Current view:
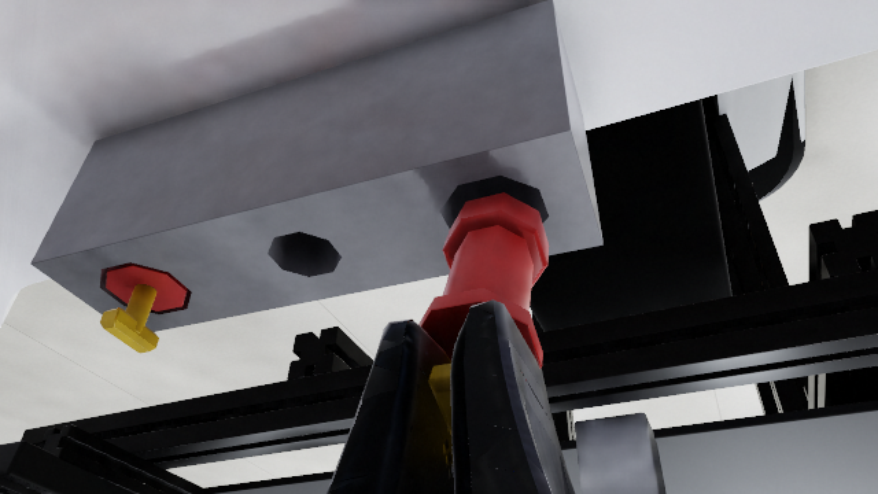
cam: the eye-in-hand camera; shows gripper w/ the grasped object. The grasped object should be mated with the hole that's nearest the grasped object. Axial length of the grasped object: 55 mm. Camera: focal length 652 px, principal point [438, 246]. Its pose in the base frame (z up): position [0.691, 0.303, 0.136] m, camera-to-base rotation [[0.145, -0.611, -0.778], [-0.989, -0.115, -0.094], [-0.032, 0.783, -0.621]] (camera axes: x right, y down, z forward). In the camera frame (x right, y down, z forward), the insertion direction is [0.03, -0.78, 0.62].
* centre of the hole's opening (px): [494, 213]

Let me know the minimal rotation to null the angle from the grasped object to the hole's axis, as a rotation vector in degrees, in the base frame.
[12, -21, 0]
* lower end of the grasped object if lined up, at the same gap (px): [495, 237]
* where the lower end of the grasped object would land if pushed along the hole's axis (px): [498, 212]
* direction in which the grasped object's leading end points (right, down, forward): [0.17, -0.47, 0.86]
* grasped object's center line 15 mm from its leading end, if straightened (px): [500, 296]
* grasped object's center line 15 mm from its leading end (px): [491, 273]

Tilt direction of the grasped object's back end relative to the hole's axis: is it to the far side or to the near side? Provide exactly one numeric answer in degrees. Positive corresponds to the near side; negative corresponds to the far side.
23

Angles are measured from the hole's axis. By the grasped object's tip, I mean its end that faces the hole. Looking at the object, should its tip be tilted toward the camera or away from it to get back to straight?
toward

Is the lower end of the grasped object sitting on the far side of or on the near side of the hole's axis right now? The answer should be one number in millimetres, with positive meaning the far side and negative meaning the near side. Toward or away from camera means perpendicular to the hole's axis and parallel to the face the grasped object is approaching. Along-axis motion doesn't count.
0
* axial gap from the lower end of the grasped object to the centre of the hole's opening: 6 mm
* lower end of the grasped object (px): [498, 236]

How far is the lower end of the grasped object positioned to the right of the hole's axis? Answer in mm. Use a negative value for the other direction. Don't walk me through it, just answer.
1
